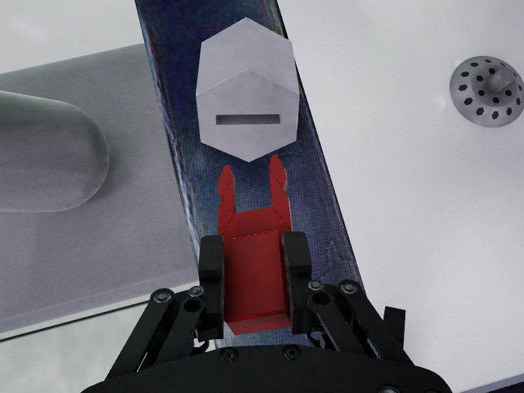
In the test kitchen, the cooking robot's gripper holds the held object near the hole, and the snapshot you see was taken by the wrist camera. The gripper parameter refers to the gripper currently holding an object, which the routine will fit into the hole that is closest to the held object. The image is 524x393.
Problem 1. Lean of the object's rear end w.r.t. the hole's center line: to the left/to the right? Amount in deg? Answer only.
Right, 1.1°

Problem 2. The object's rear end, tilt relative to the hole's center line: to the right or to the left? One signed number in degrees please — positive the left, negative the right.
-1.1

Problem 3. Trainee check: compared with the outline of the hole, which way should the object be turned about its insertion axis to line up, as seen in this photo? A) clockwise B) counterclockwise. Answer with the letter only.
A

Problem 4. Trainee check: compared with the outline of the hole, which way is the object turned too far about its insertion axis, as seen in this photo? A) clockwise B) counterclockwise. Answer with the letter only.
B

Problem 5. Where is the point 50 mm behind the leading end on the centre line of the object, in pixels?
(256, 259)

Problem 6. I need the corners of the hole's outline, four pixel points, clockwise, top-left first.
(215, 114), (280, 114), (280, 123), (215, 124)

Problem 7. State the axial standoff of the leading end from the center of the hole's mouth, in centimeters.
3.10 cm

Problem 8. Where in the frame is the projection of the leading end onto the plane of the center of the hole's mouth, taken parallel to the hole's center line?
(250, 119)

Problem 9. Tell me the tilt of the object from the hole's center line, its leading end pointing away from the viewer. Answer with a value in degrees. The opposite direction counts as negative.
-4.0

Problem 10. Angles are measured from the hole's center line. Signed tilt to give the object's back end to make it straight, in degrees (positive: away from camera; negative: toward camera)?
-4.0°

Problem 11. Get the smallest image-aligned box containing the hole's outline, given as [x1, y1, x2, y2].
[215, 114, 280, 124]

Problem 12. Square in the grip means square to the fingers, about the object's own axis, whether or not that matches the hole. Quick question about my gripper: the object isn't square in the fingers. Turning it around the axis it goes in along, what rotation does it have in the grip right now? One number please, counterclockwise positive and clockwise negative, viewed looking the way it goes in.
14.5°

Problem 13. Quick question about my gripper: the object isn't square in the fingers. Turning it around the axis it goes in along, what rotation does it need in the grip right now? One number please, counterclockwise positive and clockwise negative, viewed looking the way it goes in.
-14.5°

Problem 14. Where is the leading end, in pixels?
(251, 162)

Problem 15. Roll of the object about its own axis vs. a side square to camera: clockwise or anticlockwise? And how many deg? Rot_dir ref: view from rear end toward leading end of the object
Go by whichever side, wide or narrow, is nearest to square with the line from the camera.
Anticlockwise, 12.9°

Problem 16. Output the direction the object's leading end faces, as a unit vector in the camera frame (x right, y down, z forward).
[-0.05, -0.76, 0.65]

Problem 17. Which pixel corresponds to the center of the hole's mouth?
(248, 119)

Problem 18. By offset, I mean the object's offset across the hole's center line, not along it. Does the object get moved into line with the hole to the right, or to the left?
left

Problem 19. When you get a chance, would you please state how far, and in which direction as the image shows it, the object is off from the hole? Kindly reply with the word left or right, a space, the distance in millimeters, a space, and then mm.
right 0.9 mm
